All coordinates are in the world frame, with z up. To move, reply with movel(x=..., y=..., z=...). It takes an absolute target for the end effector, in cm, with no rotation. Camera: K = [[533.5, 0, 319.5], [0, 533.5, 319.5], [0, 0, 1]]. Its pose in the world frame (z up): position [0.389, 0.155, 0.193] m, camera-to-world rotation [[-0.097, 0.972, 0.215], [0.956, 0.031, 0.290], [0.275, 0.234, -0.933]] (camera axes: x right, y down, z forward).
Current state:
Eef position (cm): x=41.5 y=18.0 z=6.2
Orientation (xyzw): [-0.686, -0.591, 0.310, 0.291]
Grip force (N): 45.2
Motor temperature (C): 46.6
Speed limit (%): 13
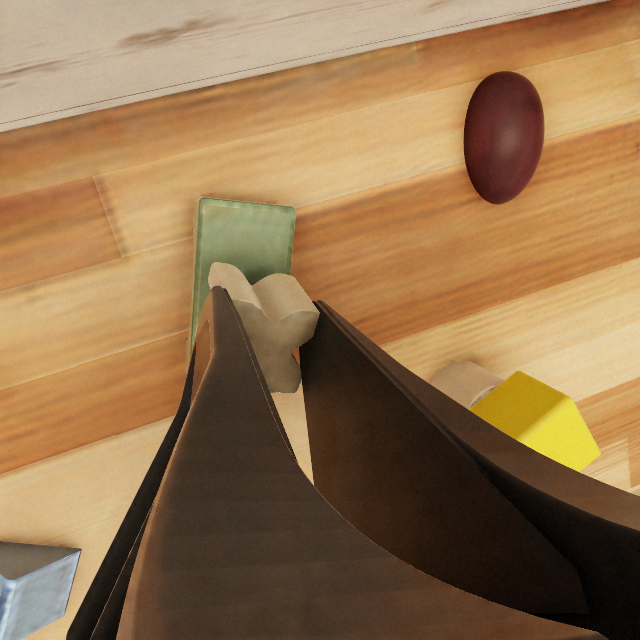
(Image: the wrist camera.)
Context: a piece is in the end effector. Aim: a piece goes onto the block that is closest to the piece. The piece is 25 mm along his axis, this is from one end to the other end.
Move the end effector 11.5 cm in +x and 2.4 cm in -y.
movel(x=53.0, y=15.6, z=6.2)
